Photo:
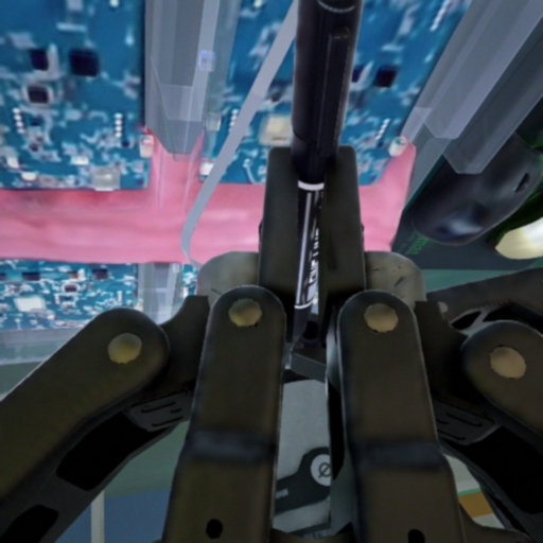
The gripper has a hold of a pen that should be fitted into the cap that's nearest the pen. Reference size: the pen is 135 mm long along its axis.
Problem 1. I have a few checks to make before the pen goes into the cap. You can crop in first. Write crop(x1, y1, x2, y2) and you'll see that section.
crop(240, 290, 350, 400)
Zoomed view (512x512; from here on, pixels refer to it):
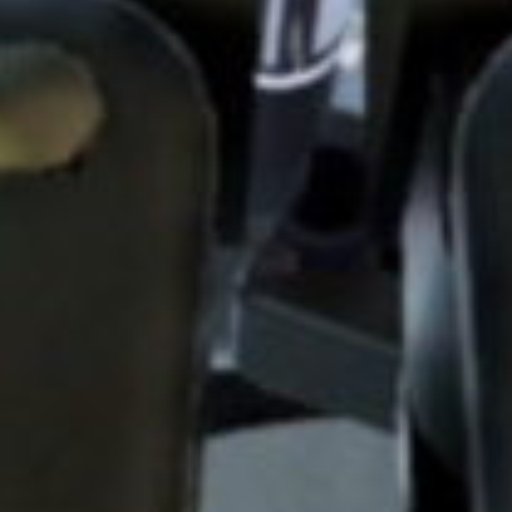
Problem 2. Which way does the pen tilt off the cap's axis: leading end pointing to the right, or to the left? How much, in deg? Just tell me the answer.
1° left
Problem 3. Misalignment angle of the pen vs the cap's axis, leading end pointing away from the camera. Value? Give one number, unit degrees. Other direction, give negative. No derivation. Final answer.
0
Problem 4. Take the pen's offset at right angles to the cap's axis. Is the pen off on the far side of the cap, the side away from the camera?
No
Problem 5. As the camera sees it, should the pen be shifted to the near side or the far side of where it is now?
the far side
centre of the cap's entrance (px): [326, 189]
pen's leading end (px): [249, 248]
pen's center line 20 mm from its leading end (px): [261, 146]
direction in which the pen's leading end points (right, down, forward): [0.00, 0.51, 0.86]
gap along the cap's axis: 0.2 mm
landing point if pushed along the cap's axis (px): [249, 249]
